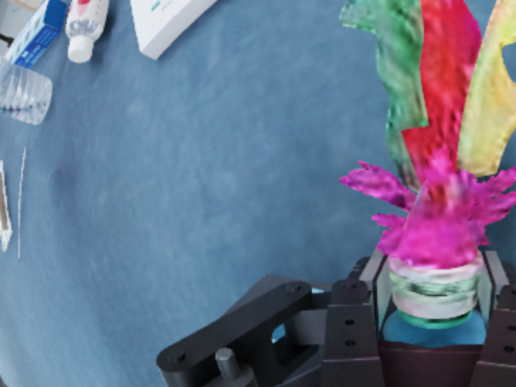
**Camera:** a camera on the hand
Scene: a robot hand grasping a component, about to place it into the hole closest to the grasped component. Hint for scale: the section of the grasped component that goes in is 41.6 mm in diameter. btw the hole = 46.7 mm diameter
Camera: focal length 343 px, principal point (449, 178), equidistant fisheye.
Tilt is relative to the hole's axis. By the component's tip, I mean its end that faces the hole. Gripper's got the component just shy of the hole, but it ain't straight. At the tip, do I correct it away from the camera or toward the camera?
Away

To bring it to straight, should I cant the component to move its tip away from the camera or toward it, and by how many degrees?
Tip away from the camera, 4°

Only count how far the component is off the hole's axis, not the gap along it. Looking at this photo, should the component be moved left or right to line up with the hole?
It should be moved right.

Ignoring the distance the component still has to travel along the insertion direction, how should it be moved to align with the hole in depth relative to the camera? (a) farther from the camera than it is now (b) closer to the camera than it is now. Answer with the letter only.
b
